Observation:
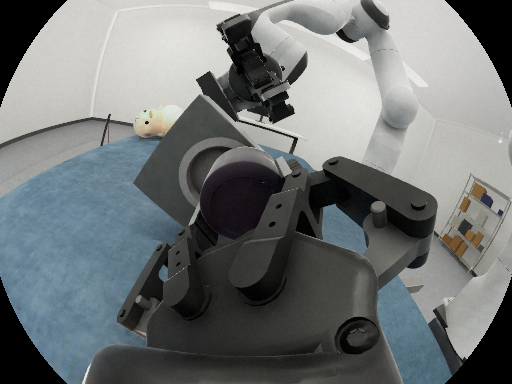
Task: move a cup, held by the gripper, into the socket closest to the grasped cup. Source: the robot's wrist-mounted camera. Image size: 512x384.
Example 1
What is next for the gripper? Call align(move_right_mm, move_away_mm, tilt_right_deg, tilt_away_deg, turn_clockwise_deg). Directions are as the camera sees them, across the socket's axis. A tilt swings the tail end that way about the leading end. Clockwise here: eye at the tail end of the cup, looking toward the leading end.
align(-21.3, 8.0, 0, 0, 0)
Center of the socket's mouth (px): (219, 180)
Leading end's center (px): (245, 181)
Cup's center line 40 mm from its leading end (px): (244, 206)
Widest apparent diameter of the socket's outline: 69 px
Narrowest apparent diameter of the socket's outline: 63 px
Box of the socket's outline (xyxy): [186, 146, 255, 210]
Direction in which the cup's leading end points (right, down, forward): [-0.03, -0.43, 0.90]
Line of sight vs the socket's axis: 23 degrees
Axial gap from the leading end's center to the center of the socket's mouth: 9 mm
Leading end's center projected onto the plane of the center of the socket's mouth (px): (246, 177)
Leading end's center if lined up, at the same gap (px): (218, 184)
